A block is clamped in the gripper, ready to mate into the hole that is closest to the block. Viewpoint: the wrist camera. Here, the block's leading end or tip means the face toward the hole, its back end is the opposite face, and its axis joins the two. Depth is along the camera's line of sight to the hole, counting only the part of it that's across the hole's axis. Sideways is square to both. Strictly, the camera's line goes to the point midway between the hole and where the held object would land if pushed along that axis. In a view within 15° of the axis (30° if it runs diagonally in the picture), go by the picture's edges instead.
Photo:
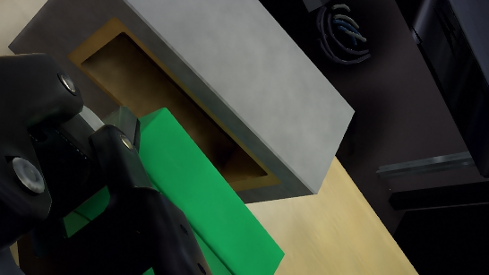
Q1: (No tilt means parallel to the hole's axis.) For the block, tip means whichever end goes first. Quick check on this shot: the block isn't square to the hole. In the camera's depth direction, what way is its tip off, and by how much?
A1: Away from the camera, 6.1°

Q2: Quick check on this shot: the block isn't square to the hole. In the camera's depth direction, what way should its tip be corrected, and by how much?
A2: Toward the camera, 6.1°

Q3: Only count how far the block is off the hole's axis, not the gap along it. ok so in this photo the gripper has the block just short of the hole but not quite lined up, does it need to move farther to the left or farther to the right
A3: farther to the left

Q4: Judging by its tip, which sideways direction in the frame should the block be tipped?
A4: Left

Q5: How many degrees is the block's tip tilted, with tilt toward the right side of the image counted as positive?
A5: 5.5°

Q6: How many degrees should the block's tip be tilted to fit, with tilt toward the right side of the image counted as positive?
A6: -5.5°

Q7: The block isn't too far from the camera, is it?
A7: Yes, it is.

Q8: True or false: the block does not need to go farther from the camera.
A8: True
